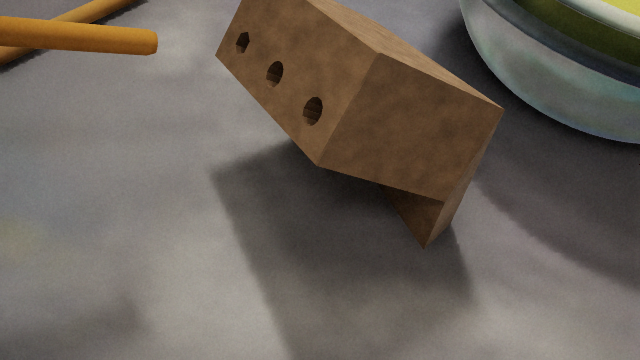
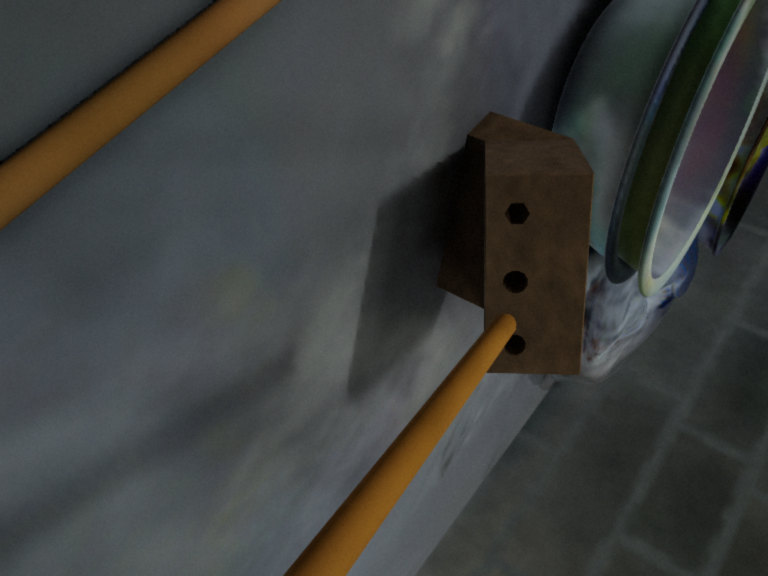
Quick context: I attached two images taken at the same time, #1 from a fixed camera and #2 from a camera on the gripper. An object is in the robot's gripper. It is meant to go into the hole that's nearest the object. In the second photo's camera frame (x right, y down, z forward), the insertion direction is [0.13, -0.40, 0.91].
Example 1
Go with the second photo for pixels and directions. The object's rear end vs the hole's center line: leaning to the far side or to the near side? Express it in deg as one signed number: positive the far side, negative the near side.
-6
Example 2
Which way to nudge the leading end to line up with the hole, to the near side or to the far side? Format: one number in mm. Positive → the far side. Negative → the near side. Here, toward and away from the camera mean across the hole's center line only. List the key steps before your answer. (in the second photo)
The second photo: leading end at (506, 322), hole at (515, 281)
The first photo: leading end at (155, 43), hole at (274, 74)
Let g be the gap along the axis, d the offset away from the second photo's camera, and s the offset to the right in the second photo
s ≈ -3.6 mm
In the second photo it looks 10.9 mm out along the axis: 0.39 g + 0.92 d + 0.02 s = 10.9
In the first photo it looks 30.9 mm out along the axis: 0.83 g - 0.55 d - 0.08 s = 30.9
Solving: g = 35.0 mm, d = -2.9 mm
Answer: 2.9
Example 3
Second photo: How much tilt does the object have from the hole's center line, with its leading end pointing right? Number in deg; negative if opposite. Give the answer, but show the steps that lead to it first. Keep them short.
Leading end at (506, 322)
50 mm back along its center line: (444, 404)
If it were straight, that would be at (514, 427)
The difference has a component of 67.2 px left
At about 4.74 px/mm, that's 67.2 / 4.74 = 14.2 mm
Its rear end leans asin(14.2 / 50) = 16° that way, so its leading end points right
Answer: 16
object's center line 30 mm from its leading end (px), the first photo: (26, 33)
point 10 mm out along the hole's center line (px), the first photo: (245, 63)
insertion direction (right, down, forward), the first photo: [0.74, 0.20, 0.64]
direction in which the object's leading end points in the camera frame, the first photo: [0.88, -0.02, 0.47]
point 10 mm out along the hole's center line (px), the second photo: (516, 294)
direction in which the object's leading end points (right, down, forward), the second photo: [0.42, -0.31, 0.85]
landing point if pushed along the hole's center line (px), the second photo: (503, 274)
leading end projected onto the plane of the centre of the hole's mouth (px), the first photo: (264, 82)
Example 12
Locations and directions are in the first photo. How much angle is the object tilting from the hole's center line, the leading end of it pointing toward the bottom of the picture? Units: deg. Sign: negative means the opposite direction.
-15
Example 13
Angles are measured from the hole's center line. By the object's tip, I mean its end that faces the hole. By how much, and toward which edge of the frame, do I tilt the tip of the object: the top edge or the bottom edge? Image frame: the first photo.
15° toward the bottom edge
